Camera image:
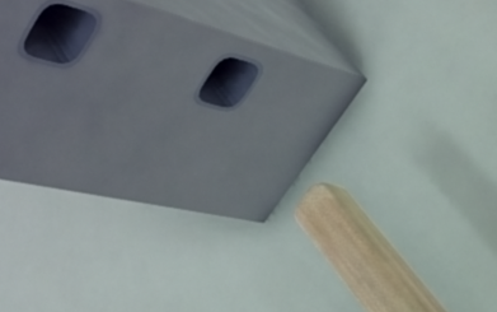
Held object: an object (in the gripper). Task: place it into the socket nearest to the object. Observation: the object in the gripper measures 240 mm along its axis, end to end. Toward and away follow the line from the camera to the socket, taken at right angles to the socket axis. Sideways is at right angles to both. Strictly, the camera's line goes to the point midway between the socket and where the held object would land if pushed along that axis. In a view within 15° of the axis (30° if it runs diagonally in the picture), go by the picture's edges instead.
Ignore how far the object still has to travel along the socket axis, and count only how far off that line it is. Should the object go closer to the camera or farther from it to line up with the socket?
Farther
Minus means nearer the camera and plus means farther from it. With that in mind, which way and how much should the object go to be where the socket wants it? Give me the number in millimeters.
+4.8 mm
